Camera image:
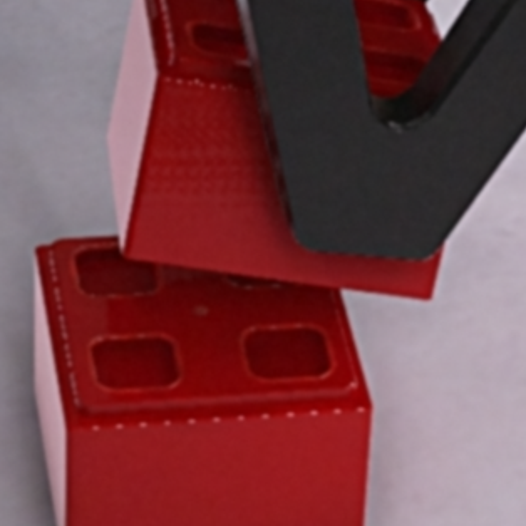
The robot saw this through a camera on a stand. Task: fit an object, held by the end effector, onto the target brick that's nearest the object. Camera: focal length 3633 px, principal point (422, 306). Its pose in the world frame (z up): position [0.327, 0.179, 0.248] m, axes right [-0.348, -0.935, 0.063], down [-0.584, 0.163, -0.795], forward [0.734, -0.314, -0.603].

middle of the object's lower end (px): (264, 217)
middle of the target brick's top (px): (200, 310)
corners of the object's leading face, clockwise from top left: (106, 136), (395, 179), (433, 302), (121, 258)
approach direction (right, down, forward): [-0.06, 0.80, 0.60]
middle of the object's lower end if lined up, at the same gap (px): (203, 226)
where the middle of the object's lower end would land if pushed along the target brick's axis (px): (261, 300)
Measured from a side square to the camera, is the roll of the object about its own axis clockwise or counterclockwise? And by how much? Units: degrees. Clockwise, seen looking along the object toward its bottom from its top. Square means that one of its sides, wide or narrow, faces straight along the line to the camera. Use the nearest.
9.7 degrees counterclockwise
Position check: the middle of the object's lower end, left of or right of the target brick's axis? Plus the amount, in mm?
6.2 mm right
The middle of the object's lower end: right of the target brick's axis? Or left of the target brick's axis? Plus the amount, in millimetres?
6.2 mm right
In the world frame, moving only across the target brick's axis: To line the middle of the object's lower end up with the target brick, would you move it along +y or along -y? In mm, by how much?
6.5 mm +y
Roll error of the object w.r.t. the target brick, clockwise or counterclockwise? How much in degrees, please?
5.1 degrees clockwise
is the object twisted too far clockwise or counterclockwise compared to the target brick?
clockwise
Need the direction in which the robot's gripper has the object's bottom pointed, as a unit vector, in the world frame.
[-0.16, 0.22, -0.96]
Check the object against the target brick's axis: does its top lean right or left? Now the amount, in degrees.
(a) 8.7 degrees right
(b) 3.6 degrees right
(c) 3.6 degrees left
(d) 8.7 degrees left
a
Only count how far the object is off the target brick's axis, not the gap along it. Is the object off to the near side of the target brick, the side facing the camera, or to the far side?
far
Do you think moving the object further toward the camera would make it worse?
No
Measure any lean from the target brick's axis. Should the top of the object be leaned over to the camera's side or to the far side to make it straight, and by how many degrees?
To the camera's side, 13.2 degrees.
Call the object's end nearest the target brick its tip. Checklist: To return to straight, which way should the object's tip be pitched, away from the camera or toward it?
The tip should be pitched 13.2° away from the camera.
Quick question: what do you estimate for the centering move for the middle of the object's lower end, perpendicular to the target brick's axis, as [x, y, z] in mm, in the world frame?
[0.2, 6.5, 0.0]
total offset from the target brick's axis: 6.5 mm
